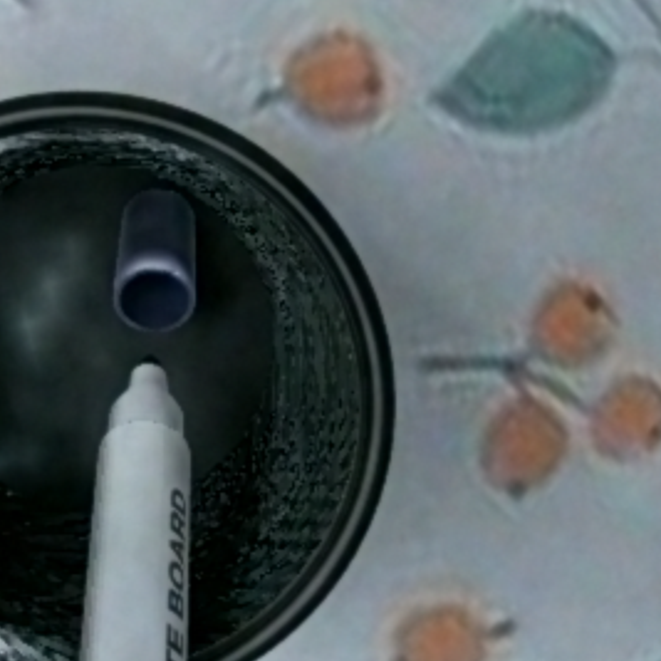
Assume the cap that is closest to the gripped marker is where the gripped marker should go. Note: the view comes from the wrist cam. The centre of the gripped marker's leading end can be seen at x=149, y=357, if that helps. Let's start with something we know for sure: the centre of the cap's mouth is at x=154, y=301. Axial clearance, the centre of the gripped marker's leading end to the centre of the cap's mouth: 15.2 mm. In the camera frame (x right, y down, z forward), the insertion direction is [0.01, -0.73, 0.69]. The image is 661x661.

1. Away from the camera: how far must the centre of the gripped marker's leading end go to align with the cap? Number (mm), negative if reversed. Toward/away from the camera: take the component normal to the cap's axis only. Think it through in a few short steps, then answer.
Leading end at x=149, y=357, cap at x=154, y=301
Gap along the axis ≈ 15.2 mm
Pushed straight in, it lands at x=152, y=308
Its miss has a component of 7.3 px away from the camera
Scale that way ≈ 4.11 px/mm
Offset = 7.3 / 4.11 = 1.8 mm
Answer: -1.8

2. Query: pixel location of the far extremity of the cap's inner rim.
x=152, y=328

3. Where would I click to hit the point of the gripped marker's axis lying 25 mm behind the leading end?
x=144, y=449

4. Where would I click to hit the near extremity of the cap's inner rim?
x=155, y=272

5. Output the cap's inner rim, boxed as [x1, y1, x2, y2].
[119, 272, 189, 328]

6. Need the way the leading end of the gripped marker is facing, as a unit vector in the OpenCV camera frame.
[0.02, -0.72, 0.69]

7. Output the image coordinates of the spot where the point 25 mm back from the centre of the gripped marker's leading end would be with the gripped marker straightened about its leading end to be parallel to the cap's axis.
x=145, y=450

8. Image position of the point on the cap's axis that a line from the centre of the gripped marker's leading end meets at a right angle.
x=151, y=349
